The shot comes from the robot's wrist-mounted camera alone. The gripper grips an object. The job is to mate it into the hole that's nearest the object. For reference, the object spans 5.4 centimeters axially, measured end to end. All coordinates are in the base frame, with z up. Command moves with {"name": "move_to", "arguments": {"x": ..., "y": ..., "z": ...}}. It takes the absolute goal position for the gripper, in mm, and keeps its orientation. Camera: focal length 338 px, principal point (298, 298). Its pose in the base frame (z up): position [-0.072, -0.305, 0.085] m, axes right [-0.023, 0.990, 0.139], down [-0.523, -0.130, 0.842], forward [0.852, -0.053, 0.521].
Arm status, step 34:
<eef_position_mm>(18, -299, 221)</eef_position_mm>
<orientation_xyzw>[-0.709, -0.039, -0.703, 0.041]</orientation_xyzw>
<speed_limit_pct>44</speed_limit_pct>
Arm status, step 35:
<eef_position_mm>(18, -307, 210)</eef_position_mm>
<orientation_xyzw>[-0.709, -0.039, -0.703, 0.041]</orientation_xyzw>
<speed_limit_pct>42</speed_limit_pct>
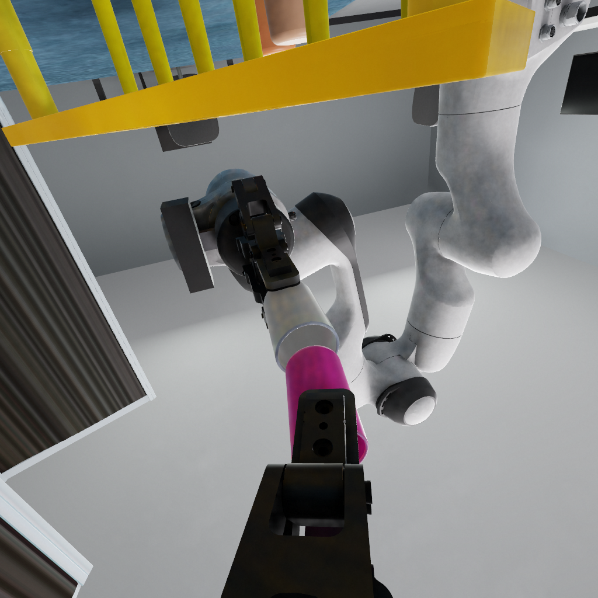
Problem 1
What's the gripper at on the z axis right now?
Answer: 210
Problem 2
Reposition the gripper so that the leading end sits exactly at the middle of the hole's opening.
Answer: {"name": "move_to", "arguments": {"x": 21, "y": -308, "z": 203}}
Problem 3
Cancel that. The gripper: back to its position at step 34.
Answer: {"name": "move_to", "arguments": {"x": 18, "y": -299, "z": 221}}
